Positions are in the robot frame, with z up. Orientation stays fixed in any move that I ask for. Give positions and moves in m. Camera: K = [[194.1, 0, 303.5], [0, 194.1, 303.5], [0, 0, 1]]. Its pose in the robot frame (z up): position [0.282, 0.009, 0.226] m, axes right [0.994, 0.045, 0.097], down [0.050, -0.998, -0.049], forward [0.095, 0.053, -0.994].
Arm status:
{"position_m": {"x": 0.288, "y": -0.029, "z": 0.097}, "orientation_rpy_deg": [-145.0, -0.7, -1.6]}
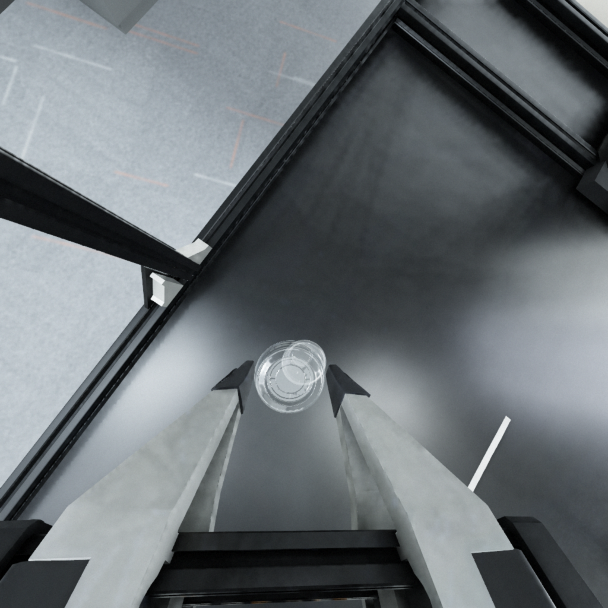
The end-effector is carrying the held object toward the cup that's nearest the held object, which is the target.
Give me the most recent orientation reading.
[-145.0, -0.7, -1.6]

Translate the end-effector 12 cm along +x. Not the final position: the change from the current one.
{"x": 0.120, "y": 0.000, "z": 0.000}
